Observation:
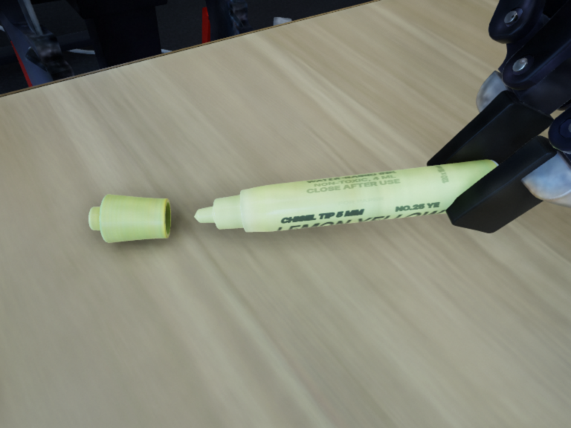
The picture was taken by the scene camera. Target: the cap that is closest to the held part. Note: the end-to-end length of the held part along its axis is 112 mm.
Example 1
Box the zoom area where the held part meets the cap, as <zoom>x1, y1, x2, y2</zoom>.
<zoom>120, 140, 270, 290</zoom>
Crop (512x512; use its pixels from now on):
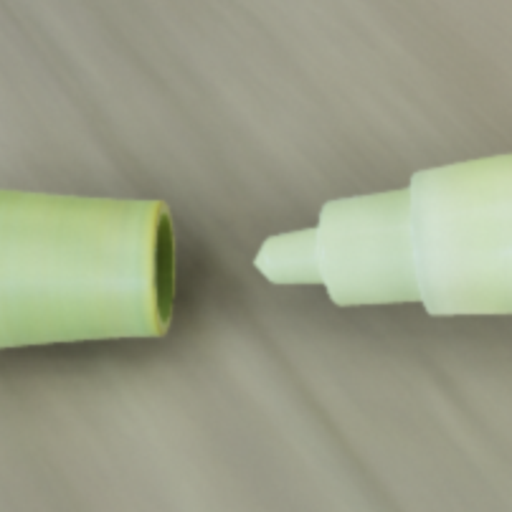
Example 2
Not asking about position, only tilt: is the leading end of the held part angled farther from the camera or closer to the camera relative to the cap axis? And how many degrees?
Farther, 12°
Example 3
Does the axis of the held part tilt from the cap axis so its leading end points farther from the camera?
Yes
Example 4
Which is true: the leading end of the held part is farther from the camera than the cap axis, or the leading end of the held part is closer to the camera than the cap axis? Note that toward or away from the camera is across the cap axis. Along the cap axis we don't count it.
Closer
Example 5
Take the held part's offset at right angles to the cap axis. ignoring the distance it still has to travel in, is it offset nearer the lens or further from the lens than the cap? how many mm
nearer the lens, 7.2 mm
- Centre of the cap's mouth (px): (164, 268)
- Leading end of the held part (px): (253, 262)
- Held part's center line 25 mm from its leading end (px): (475, 237)
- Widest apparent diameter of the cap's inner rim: 110 px
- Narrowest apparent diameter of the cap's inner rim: 18 px
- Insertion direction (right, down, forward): [-0.99, 0.00, -0.17]
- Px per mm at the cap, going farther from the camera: 1.4
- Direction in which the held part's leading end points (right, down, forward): [-0.99, 0.11, 0.03]
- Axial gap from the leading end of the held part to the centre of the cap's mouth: 10.7 mm
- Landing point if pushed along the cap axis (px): (153, 263)
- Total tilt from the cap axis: 13°
